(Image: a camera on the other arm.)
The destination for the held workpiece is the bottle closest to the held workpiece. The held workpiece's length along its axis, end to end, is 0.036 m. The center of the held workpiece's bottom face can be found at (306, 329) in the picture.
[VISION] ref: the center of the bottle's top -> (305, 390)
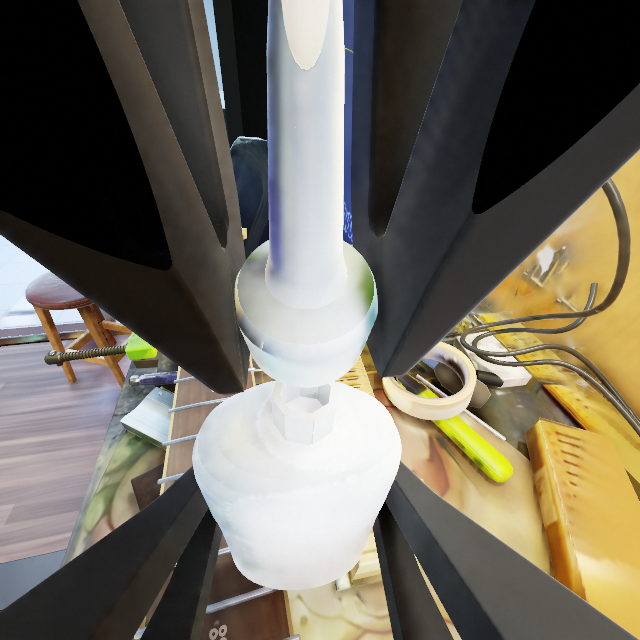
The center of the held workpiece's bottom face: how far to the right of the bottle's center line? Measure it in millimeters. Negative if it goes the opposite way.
-0.2
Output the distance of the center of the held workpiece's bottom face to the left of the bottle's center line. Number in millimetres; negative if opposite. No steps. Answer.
0.2
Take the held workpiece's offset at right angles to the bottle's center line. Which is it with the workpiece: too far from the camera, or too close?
Too close to the camera, 2.4 mm.
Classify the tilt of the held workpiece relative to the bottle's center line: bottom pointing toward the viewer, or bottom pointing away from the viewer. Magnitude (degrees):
Away, 23°
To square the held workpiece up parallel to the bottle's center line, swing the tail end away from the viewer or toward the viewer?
Away
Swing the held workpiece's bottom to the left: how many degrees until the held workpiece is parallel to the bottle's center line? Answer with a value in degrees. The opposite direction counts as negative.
1
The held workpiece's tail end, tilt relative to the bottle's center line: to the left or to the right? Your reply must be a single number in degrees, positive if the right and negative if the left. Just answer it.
-1
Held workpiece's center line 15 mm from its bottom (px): (306, 260)
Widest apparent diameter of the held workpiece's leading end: 118 px
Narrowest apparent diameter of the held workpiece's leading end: 106 px
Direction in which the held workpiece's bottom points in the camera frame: [-0.04, 0.47, 0.88]
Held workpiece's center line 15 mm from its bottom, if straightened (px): (310, 225)
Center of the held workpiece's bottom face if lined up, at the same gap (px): (308, 318)
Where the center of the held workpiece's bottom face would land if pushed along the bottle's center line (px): (303, 402)
